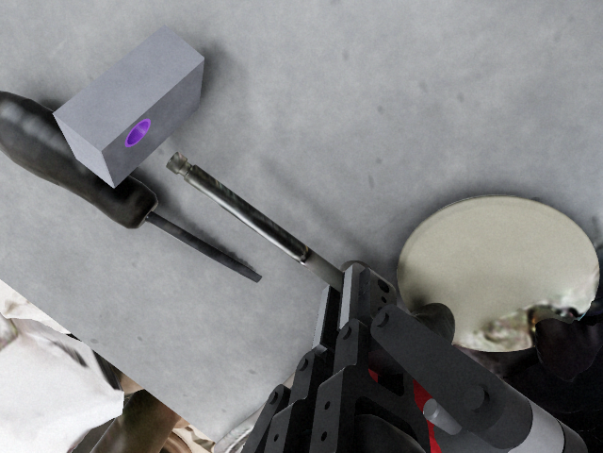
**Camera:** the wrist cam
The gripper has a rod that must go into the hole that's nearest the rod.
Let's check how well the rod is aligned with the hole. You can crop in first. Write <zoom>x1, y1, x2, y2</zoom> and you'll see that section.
<zoom>90, 70, 260, 240</zoom>
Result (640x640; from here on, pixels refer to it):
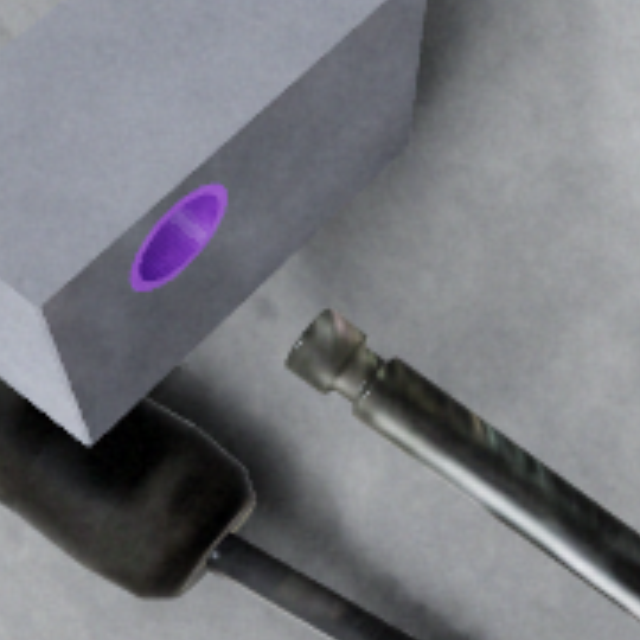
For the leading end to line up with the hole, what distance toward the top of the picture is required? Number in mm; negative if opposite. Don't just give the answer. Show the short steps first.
Leading end at (306, 336), hole at (179, 238)
Gap along the axis ≈ 16.5 mm
Pushed straight in, it lands at (180, 235)
Its miss has a component of 3.3 px toward the top of the picture
Scale that way ≈ 9.58 px/mm
Offset = 3.3 / 9.58 = 0.3 mm
=> -0.3
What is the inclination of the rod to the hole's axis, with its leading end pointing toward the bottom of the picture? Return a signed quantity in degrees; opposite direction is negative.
3
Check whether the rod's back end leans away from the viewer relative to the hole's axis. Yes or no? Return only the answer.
Yes
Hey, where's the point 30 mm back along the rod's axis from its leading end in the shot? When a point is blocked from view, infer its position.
(539, 505)
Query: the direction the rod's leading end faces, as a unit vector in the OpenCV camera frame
[-0.79, -0.58, -0.20]
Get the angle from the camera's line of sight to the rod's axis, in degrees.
82°
